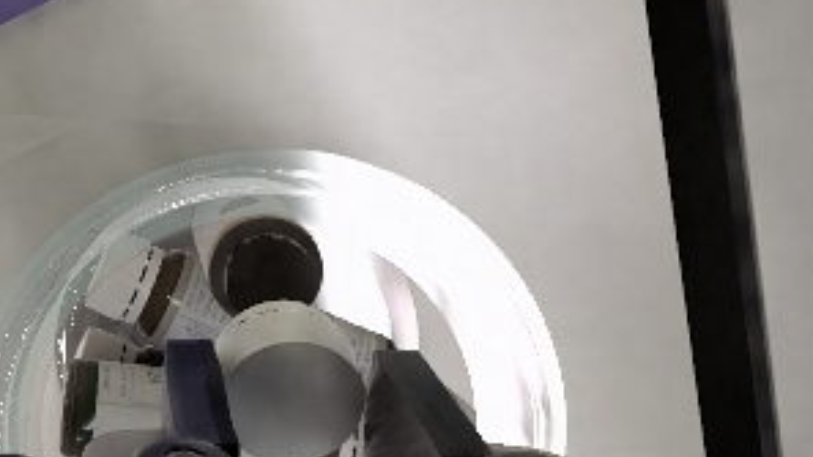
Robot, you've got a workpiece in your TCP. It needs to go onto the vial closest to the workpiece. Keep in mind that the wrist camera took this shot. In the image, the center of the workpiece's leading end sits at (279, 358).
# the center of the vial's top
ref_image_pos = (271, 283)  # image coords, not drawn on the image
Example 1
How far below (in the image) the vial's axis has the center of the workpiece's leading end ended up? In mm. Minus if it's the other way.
0.3
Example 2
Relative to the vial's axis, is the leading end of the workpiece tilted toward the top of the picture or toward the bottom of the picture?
up
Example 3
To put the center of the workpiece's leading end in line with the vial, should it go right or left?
right
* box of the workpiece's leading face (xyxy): [213, 300, 345, 414]
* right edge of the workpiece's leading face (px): (346, 359)
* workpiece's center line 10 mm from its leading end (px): (288, 392)
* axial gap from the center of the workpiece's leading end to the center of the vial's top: 50.4 mm
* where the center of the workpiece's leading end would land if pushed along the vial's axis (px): (244, 283)
